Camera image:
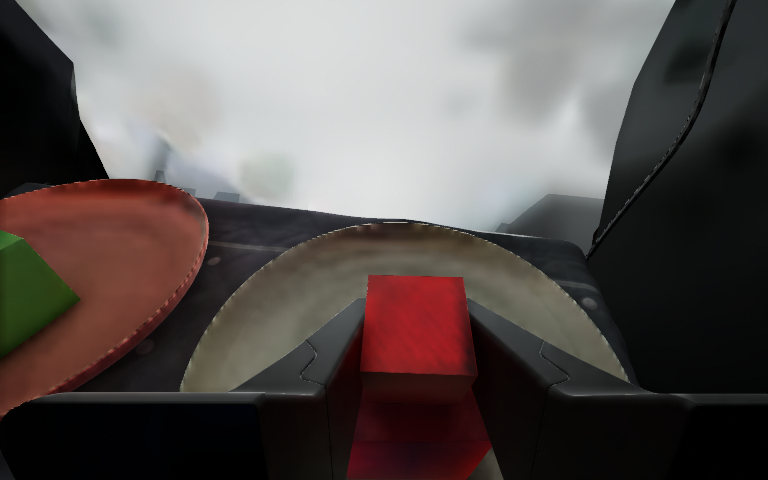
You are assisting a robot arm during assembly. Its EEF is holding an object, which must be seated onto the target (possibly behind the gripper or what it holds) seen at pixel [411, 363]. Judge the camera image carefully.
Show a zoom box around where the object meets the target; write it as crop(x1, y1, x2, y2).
crop(220, 150, 550, 480)
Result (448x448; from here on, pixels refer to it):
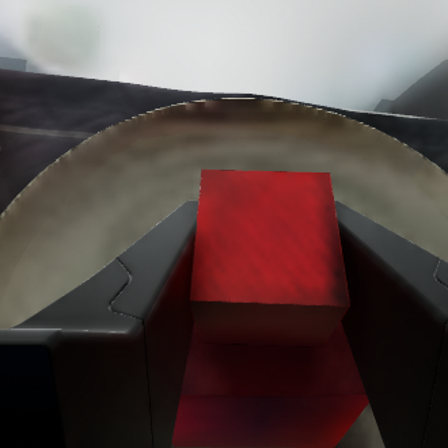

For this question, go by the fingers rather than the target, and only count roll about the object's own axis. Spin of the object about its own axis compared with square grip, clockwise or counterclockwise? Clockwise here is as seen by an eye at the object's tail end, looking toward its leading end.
clockwise

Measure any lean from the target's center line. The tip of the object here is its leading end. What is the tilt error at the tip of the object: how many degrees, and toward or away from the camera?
7° away from the camera

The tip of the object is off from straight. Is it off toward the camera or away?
away

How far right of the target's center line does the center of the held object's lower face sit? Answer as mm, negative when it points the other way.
-0.3

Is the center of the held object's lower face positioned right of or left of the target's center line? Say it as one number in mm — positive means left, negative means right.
0.3

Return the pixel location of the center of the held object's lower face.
x=259, y=282

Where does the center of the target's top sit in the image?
x=259, y=289

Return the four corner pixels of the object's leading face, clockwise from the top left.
x=206, y=229, x=311, y=232, x=323, y=348, x=198, y=342

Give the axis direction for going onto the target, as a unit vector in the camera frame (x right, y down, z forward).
[-0.02, 0.74, 0.67]

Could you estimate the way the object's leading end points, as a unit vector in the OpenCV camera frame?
[0.01, 0.66, 0.75]

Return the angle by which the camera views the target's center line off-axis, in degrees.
27

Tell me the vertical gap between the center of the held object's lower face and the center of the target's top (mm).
4.3

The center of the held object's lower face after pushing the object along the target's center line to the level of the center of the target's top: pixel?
x=258, y=290

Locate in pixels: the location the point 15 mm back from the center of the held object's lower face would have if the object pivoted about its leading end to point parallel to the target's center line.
x=264, y=252

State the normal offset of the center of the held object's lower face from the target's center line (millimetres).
0.5
